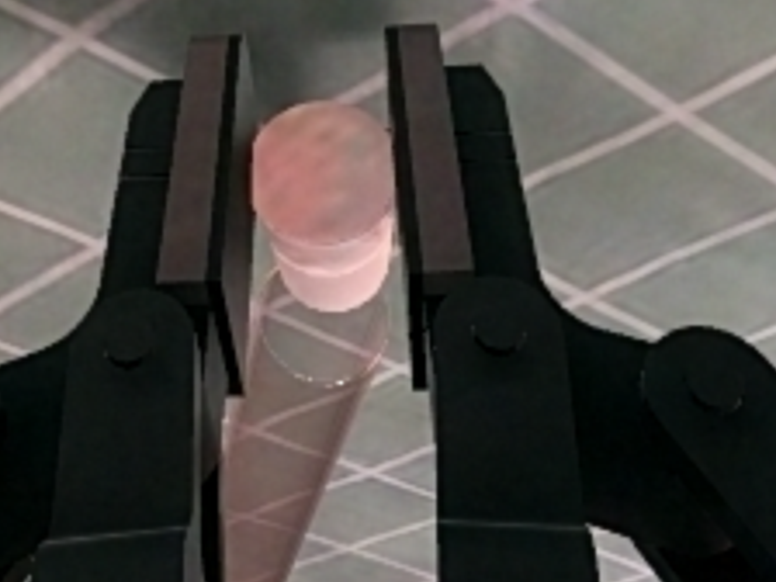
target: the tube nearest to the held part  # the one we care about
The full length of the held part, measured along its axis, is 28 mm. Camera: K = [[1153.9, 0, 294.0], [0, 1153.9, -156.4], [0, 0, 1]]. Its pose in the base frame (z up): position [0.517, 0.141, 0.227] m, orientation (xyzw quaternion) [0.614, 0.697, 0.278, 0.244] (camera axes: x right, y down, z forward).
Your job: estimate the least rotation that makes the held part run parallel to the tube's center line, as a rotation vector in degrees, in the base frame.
[0, -4, -12]
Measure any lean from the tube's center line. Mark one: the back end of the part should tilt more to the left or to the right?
right
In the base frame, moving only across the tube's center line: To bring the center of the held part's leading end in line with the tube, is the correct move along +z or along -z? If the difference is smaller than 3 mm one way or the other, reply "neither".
+z
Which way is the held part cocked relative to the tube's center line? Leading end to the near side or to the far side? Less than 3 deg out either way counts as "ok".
Far side
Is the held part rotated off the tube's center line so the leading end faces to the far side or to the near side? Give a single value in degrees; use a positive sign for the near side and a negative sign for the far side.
-7.3
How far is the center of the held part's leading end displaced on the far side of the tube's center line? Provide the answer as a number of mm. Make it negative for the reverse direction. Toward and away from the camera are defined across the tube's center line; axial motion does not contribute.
7
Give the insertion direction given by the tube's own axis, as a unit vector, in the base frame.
[1.00, 0.00, 0.00]
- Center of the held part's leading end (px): (333, 258)
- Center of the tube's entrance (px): (322, 313)
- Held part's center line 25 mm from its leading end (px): (324, 178)
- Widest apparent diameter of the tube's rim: 130 px
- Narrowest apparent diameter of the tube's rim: 119 px
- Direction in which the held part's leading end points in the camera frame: [0.08, 0.68, 0.73]
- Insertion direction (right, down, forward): [-0.13, 0.72, 0.68]
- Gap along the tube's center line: 3 mm
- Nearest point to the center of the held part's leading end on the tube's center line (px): (325, 304)
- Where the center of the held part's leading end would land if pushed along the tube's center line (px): (330, 267)
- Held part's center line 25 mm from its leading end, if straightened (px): (362, 167)
